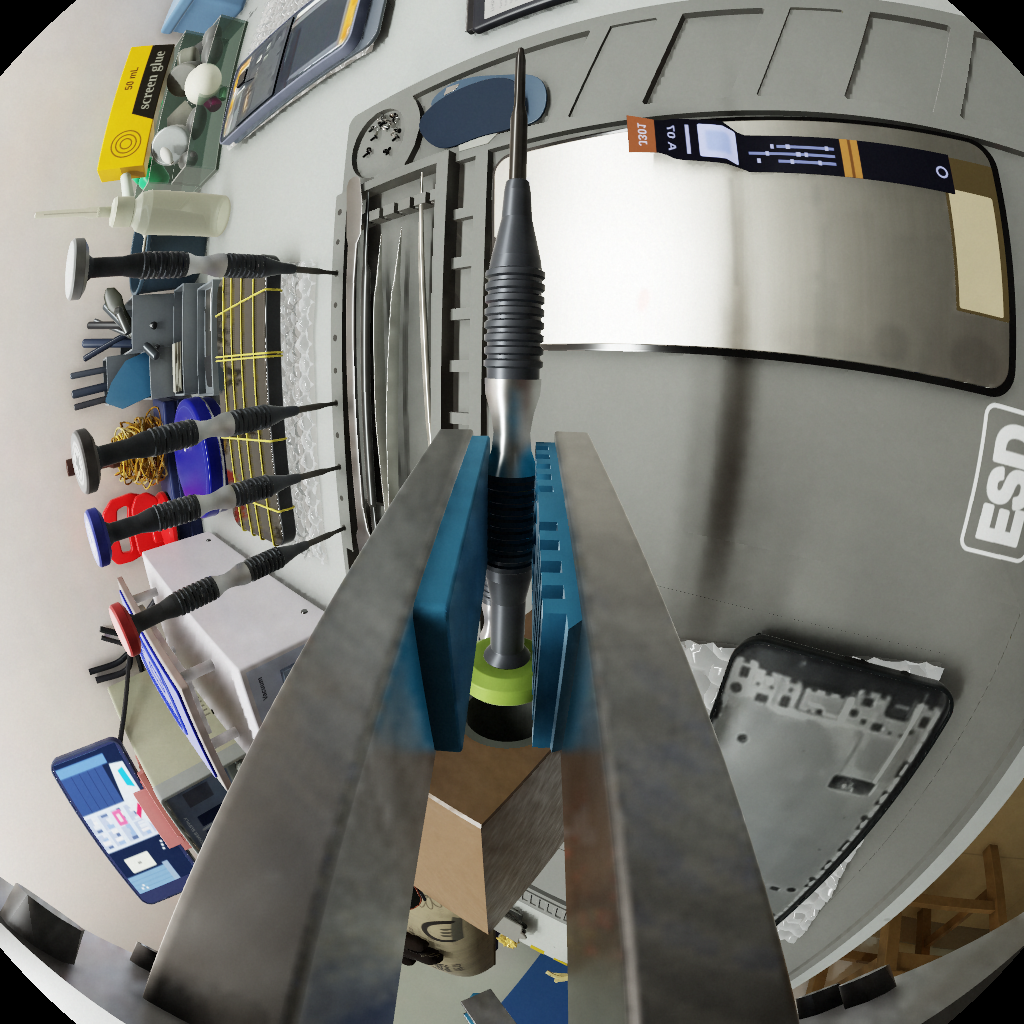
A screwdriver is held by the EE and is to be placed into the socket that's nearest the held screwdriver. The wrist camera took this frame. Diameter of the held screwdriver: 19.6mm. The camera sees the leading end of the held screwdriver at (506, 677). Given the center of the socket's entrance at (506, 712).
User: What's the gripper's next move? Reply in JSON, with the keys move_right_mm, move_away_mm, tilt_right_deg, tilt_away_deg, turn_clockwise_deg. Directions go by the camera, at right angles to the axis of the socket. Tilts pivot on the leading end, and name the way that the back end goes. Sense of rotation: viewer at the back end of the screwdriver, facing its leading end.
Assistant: {"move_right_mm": 0.1, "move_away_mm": 8.7, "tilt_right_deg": -1, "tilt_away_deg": 1, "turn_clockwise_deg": 0}

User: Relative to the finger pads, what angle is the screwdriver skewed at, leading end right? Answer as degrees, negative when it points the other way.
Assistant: 0.0
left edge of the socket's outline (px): (464, 711)
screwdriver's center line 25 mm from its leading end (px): (508, 569)
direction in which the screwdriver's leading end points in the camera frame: [-0.02, 0.95, 0.31]
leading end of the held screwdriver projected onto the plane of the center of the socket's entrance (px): (506, 737)
